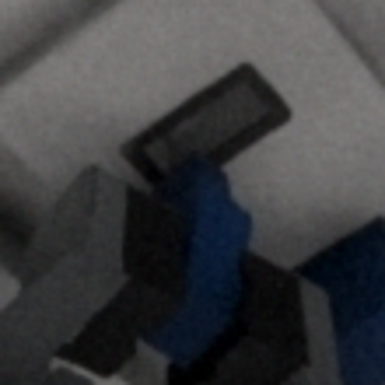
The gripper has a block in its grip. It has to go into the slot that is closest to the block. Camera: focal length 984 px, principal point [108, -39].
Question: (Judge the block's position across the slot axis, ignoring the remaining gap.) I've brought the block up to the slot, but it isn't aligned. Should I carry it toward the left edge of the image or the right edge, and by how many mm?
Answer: The right edge, 6.7 mm
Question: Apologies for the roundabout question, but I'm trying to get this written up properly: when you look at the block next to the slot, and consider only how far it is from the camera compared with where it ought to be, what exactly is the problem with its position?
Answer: It's too far from the camera
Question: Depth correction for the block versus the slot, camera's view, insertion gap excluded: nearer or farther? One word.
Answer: nearer
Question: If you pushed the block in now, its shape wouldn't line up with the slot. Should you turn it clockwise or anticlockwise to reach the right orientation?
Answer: Turn it clockwise.
